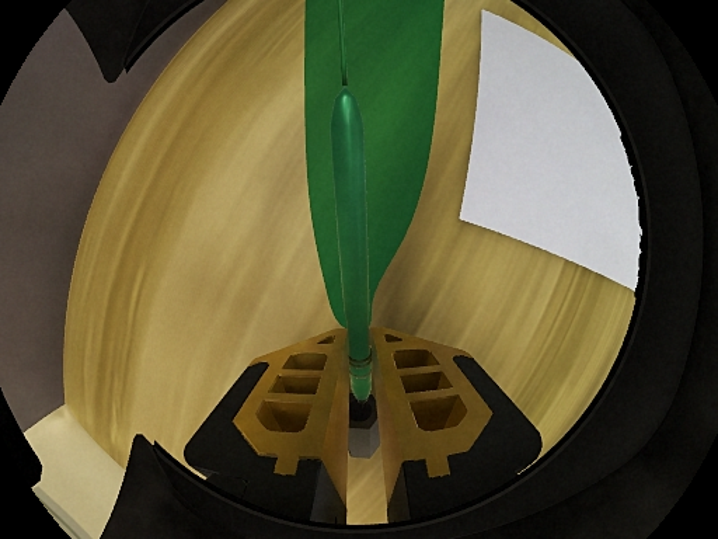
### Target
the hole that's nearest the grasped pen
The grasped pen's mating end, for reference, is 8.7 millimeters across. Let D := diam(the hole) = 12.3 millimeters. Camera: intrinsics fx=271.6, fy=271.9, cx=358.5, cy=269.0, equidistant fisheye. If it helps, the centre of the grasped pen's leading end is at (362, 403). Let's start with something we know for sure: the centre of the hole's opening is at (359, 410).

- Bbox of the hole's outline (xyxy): [346, 399, 372, 421]
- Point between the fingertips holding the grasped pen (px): (358, 338)
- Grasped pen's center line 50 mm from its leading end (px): (358, 335)
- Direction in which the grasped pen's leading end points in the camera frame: [0.04, 0.83, 0.56]
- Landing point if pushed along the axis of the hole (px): (362, 404)
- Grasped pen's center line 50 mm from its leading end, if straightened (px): (358, 334)
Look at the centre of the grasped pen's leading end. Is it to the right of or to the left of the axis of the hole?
Right
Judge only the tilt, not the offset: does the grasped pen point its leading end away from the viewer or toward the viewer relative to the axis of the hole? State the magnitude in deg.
Away, 0.6°
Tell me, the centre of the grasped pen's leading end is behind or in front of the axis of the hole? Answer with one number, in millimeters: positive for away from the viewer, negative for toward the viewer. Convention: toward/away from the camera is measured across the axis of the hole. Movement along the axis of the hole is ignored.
3.4
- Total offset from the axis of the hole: 3.8 mm
